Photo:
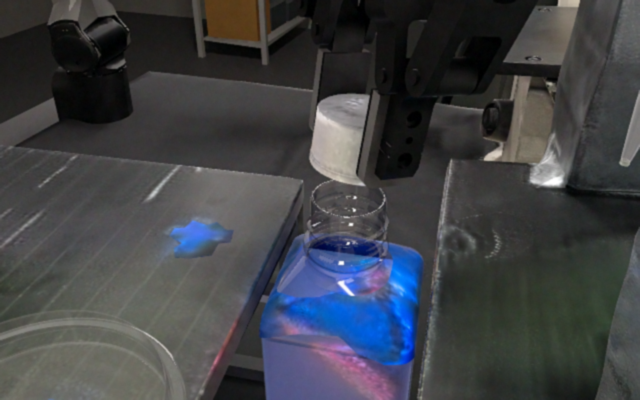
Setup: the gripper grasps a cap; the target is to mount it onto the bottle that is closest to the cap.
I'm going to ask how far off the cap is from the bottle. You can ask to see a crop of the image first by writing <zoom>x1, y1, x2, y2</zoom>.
<zoom>240, 70, 420, 250</zoom>
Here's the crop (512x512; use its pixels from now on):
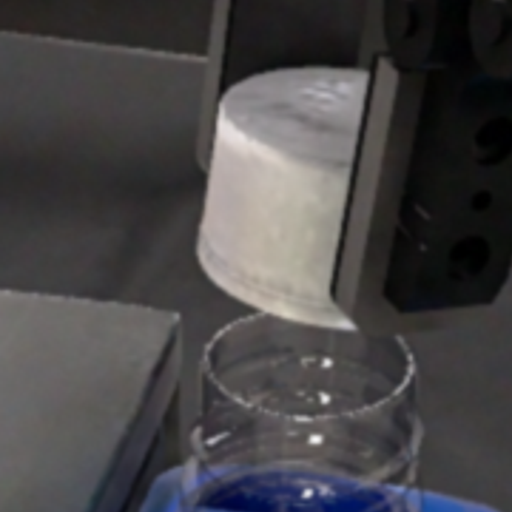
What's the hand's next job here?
Swing the cap's top 5.8° left, pivoting on its bottom. Move the cap 3.5 mm left and 1.5 mm toward the camera. Then push it straight on.
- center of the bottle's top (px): x=308, y=359
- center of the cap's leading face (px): x=334, y=263
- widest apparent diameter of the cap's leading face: 276 px
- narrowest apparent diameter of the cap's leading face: 121 px
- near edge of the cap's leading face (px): x=334, y=328
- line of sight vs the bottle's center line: 58.8°
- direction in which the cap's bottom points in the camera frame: [-0.10, 0.86, 0.50]
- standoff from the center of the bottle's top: 15.8 mm
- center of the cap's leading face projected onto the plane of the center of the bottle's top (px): x=332, y=354
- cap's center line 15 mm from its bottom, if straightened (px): x=337, y=170
